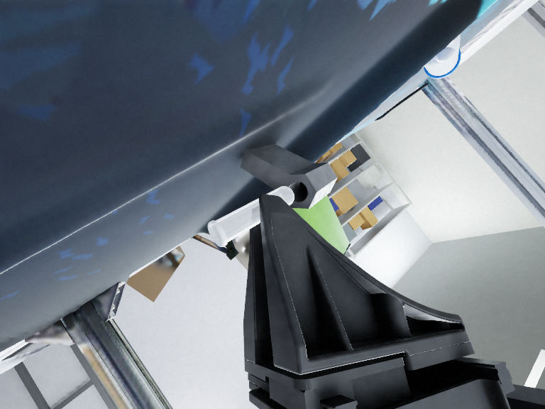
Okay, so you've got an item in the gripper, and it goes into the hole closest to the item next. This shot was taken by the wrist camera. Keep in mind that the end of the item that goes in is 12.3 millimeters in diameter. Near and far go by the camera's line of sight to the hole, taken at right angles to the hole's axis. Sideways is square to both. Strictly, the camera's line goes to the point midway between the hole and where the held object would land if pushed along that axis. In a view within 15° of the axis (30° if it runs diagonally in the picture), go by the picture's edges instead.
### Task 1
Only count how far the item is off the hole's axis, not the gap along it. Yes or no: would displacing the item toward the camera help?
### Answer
Yes
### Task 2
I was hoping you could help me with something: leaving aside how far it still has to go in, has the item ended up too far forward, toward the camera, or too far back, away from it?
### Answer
back
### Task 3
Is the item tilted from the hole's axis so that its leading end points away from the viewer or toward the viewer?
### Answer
Toward
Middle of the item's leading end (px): [290, 192]
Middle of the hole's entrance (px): [297, 191]
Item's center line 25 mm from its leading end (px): [259, 210]
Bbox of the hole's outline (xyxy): [288, 181, 307, 202]
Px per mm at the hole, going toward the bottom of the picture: 1.7
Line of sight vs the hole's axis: 30 degrees
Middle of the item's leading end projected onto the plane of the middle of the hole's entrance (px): [291, 192]
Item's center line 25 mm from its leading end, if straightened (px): [268, 205]
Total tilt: 19 degrees
